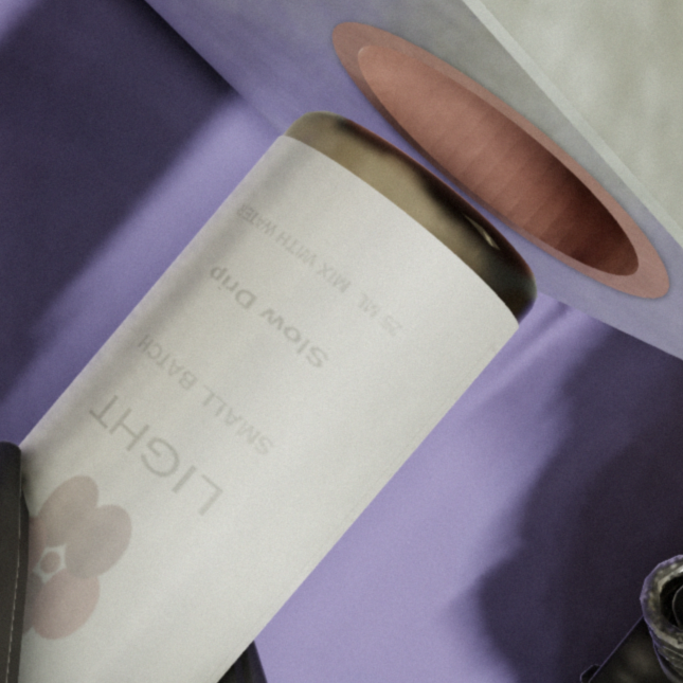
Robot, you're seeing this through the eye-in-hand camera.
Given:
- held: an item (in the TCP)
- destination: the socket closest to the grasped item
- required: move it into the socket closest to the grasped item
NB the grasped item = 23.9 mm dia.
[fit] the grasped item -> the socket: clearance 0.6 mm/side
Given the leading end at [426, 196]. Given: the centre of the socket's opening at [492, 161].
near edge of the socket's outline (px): [523, 129]
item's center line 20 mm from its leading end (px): [263, 389]
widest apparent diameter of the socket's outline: 353 px
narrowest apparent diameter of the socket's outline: 80 px
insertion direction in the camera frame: [0.66, -0.75, -0.01]
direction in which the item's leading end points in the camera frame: [0.64, -0.77, -0.03]
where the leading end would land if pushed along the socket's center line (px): [452, 165]
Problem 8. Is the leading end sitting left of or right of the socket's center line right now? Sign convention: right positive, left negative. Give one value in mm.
-2.0
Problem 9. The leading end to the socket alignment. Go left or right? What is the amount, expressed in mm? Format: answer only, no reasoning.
2.0 mm right
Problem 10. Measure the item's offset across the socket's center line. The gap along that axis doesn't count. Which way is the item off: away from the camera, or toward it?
away
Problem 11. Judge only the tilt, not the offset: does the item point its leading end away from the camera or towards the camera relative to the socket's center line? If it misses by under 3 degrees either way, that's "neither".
neither
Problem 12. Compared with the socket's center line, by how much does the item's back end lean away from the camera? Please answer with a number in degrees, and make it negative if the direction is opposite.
1
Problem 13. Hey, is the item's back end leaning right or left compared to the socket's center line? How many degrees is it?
1 degree right
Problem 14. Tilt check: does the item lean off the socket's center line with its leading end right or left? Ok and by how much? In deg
1 degree left
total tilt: 1 degree
